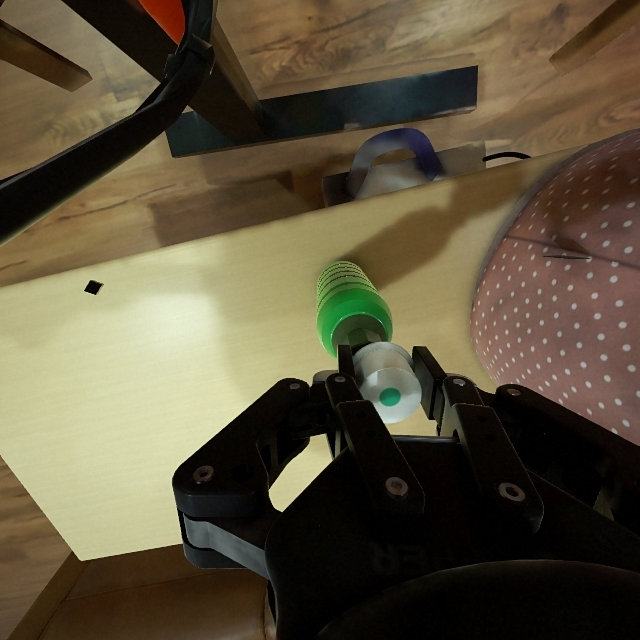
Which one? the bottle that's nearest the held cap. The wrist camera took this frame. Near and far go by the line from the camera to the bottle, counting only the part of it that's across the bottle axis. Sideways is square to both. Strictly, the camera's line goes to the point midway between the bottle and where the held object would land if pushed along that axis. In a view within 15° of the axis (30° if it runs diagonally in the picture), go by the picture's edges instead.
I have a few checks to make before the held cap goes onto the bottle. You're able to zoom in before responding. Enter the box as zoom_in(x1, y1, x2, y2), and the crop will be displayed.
zoom_in(310, 270, 460, 420)
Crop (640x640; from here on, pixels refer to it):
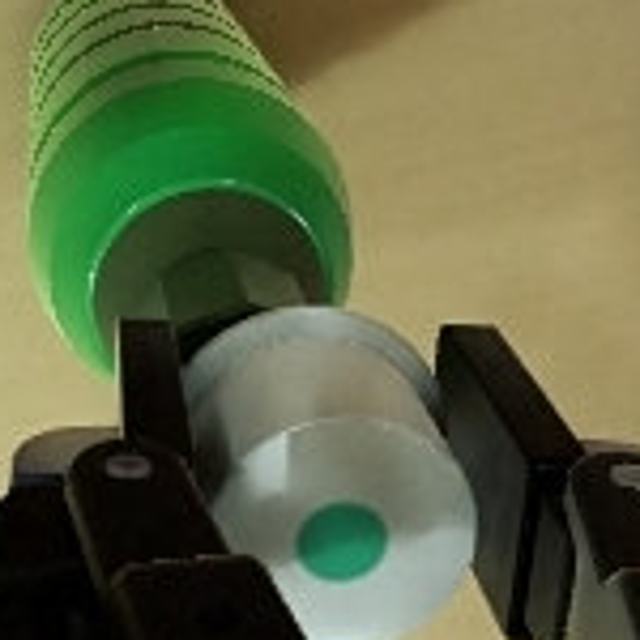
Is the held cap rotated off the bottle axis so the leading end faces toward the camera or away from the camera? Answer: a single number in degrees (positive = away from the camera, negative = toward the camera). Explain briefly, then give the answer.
If it were straight, the held cap would be seen about 32° from end-on
It's seen about 31° from end-on
Its rear end leans 32 - 31 = 1° toward the camera, so its leading end points away from the camera
=> 1
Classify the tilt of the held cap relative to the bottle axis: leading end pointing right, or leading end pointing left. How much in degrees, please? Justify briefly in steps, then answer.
Leading end at (300, 435)
20 mm back along its center line: (336, 525)
If it were straight, that would be at (336, 526)
The difference has a component of 0.2 px left
At about 9.1 px/mm, that's 0.2 / 9.1 = 0.0 mm
Its rear end leans asin(0.0 / 20) = 0° that way
=> 0°
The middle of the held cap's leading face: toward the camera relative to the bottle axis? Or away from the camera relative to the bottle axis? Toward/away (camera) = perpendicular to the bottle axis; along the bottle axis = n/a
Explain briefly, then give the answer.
Leading end at (300, 435), bottle at (239, 395)
Gap along the axis ≈ 22.2 mm
Pushed straight on, it lands at (268, 357)
Its miss has a component of 27.3 px toward the camera
Scale that way ≈ 6.23 px/mm
Offset = 27.3 / 6.23 = 4.4 mm
=> toward
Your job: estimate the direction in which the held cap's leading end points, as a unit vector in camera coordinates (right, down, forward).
[-0.01, -0.33, 0.94]
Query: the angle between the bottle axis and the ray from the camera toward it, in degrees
29
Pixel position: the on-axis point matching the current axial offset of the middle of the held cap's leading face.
(266, 478)
